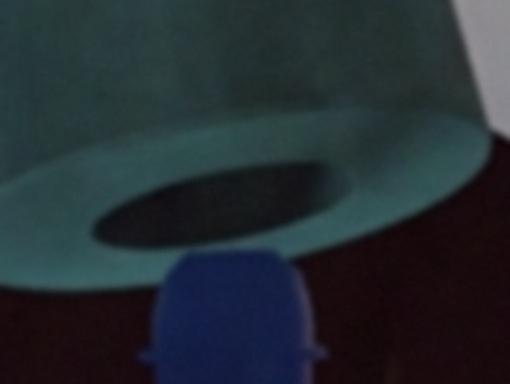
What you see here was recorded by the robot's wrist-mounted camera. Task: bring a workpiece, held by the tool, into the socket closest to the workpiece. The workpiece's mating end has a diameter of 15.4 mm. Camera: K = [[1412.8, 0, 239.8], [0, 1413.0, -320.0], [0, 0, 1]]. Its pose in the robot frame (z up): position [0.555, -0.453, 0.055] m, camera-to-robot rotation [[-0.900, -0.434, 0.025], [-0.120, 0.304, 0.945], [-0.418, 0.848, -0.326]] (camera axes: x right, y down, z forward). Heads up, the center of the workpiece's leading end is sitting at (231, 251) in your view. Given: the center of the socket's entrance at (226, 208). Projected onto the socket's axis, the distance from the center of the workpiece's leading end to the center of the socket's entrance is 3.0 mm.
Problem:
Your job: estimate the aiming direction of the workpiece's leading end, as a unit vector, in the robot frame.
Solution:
[0.42, 0.12, -0.90]
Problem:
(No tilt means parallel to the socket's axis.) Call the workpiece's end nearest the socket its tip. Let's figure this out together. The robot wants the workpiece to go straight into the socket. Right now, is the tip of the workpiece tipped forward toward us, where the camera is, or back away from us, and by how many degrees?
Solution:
Forward toward us, 10 degrees.
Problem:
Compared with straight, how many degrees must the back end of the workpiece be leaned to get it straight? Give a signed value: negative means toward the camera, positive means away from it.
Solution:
-10°
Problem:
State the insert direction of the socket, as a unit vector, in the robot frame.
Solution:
[0.53, 0.31, -0.79]
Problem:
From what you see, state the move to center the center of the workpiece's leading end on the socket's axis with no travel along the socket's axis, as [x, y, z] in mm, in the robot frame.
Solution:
[-0.2, 0.1, -0.1]
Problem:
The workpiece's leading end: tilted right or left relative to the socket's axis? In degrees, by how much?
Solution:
10° right
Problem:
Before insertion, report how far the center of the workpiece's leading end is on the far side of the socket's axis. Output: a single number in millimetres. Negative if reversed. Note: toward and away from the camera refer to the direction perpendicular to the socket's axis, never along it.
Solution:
-0.1
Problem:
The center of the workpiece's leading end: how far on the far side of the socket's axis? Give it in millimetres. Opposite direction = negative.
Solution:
-0.1
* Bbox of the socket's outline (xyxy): [91, 161, 359, 251]
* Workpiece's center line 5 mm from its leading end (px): (232, 329)
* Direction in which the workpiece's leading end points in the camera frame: [-0.02, -0.91, 0.42]
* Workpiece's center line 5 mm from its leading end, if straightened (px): (244, 326)
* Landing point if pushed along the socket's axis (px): (223, 209)
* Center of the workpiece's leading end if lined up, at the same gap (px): (234, 251)
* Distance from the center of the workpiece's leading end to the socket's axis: 0.3 mm
